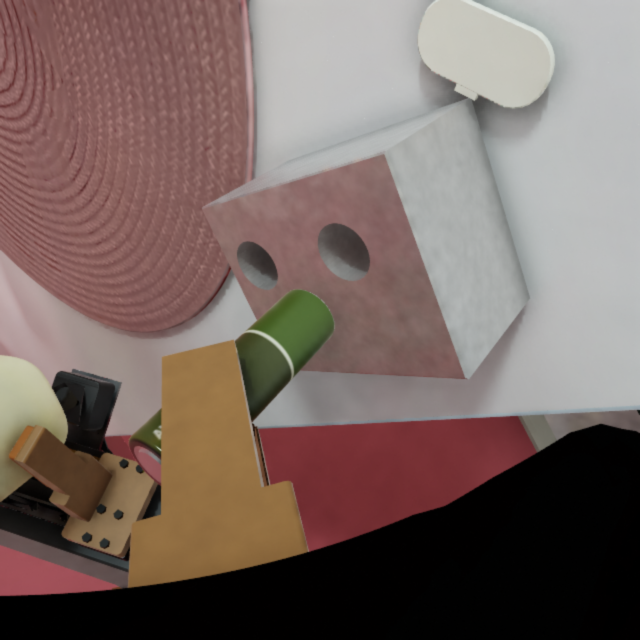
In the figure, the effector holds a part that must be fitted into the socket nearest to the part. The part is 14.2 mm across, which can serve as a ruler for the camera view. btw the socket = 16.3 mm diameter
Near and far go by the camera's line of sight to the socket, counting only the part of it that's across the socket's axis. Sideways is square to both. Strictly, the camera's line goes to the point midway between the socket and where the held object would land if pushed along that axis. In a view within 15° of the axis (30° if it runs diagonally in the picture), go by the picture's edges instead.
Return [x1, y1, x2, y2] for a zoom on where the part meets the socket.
[170, 150, 500, 480]
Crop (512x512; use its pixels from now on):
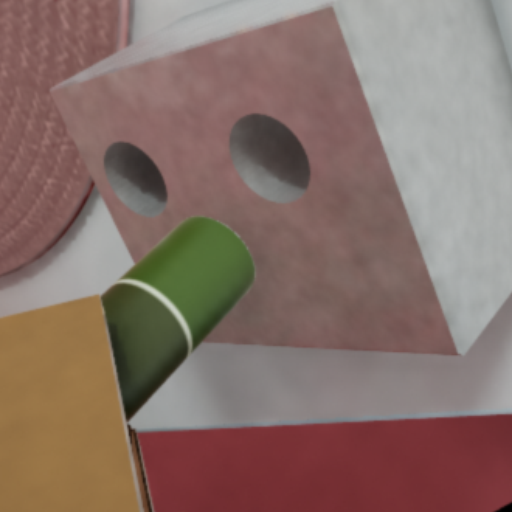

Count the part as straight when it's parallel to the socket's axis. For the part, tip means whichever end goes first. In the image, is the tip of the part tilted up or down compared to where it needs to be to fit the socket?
up

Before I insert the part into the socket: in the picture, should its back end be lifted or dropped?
Lifted

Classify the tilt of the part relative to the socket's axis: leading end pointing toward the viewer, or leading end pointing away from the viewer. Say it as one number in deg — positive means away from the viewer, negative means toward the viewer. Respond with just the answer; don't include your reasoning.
0
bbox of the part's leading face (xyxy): [186, 211, 260, 284]
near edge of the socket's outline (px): (296, 136)
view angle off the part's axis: 52°
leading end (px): (222, 248)
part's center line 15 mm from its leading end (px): (162, 309)
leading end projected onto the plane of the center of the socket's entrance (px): (300, 184)
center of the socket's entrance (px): (268, 159)

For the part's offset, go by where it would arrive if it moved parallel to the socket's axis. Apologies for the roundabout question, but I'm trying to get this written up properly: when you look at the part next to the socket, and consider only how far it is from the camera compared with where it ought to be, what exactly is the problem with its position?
It's too close to the camera

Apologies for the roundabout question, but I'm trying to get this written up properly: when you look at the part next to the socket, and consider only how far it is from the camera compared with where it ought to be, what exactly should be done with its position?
Move it farther from the camera
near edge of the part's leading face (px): (245, 231)

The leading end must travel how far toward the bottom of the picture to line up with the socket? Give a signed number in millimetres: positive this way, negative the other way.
-6.4

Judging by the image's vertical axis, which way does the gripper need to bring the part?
Up
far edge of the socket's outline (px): (243, 180)
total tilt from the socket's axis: 4°
